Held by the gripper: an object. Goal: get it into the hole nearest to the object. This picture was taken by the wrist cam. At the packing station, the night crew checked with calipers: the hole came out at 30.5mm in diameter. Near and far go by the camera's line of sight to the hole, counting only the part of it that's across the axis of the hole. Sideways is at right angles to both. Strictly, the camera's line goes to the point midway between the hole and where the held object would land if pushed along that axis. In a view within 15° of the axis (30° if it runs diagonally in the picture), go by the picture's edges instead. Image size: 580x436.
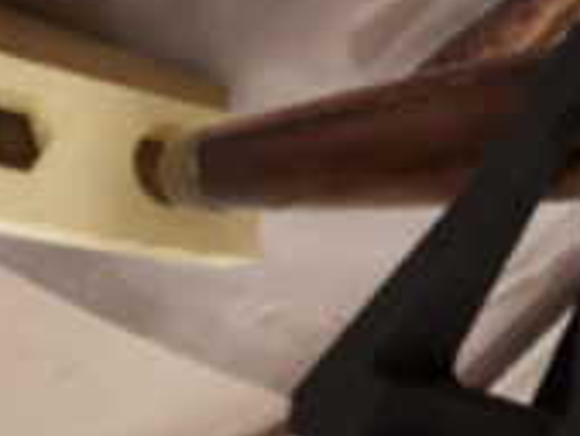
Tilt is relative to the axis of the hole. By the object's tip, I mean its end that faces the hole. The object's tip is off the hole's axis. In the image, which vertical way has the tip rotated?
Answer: Up
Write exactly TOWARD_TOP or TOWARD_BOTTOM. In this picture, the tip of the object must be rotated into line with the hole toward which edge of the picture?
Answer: TOWARD_BOTTOM
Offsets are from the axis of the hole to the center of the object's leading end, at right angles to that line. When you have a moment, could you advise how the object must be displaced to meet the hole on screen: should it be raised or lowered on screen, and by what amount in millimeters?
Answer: Raised, 5.9 mm
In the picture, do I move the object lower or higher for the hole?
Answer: Move it higher in the picture.
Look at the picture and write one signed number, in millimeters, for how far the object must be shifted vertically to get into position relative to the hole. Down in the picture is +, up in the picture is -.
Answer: -5.9 mm
